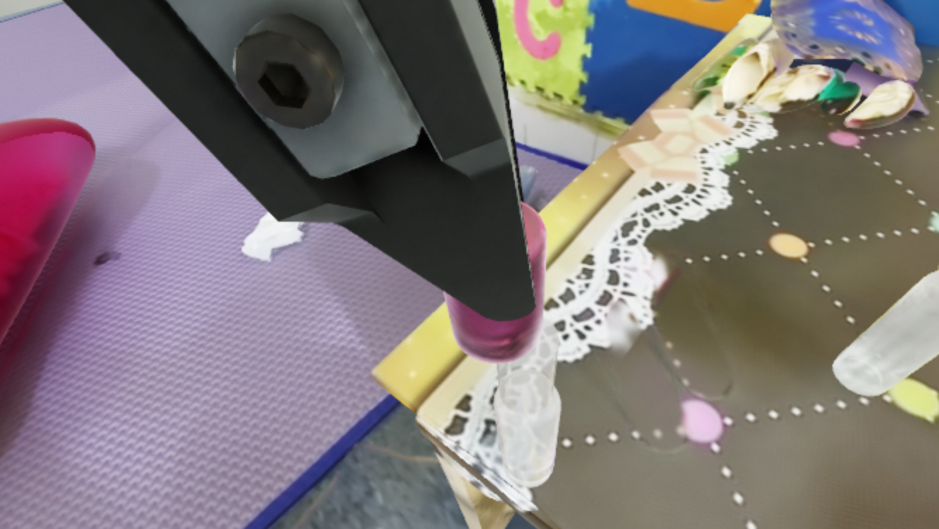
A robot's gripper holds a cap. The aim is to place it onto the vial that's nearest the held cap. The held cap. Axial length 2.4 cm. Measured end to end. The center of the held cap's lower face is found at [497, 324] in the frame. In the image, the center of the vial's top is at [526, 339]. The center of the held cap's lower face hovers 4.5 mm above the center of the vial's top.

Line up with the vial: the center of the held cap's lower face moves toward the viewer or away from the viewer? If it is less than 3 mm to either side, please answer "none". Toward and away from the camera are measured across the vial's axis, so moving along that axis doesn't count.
none
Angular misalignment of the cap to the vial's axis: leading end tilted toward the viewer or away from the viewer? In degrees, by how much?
2° toward
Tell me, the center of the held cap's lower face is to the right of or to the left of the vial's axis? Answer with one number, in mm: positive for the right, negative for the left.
-5.5
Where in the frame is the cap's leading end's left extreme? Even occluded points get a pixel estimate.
[452, 325]
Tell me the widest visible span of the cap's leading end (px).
90
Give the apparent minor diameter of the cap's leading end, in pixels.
73
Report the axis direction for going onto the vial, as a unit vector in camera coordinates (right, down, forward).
[0.06, 0.62, 0.78]
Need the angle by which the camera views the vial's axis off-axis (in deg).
33
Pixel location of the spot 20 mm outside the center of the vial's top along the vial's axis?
[527, 269]
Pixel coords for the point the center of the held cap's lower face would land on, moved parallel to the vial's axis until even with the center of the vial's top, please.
[498, 337]
